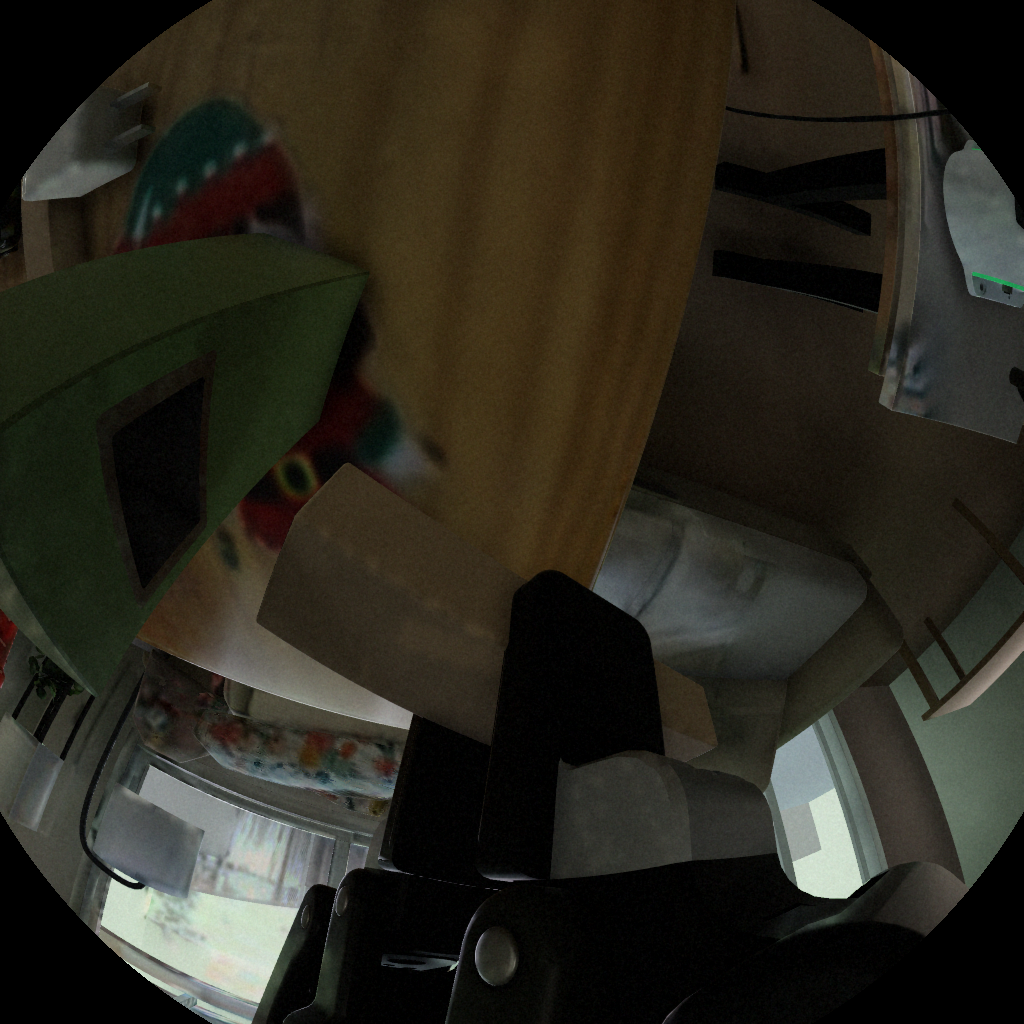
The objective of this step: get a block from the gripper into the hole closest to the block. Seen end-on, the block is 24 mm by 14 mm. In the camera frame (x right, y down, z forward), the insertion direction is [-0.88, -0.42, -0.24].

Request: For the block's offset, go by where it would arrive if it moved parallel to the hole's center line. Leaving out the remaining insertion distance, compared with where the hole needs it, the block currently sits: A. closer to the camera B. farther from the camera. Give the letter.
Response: B

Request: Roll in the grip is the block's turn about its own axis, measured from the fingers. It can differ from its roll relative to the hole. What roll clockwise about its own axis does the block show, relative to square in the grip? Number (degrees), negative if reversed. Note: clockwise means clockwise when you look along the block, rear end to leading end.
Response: 3.1

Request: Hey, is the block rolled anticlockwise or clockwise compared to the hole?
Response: clockwise

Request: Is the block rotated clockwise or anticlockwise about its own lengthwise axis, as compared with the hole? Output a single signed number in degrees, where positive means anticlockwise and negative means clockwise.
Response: -3.7

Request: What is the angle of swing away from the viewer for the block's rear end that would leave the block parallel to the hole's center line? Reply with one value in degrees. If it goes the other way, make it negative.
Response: -4.0

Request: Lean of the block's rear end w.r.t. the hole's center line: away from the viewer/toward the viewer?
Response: away

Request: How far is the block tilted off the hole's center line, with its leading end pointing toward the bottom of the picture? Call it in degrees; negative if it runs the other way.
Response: -8.2

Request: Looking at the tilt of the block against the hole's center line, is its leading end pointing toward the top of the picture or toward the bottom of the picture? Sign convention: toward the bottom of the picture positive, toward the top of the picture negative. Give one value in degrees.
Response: -8.2
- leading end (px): [294, 545]
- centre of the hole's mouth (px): [164, 488]
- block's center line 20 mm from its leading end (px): [415, 622]
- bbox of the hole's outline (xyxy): [111, 375, 205, 590]
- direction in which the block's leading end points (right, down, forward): [-0.79, -0.55, -0.26]
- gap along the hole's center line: 18 mm
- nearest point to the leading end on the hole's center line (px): [277, 551]
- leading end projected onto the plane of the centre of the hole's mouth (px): [192, 490]
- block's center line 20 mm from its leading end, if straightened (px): [426, 604]
